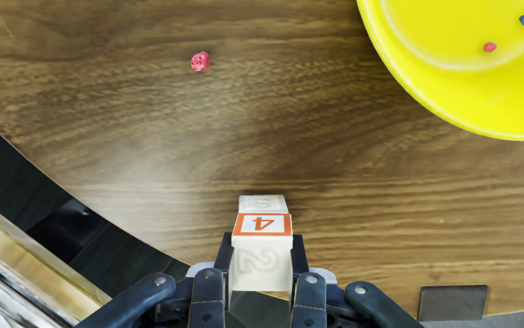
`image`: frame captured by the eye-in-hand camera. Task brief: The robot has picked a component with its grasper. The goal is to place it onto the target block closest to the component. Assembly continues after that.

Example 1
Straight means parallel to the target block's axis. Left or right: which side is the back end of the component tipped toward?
Left
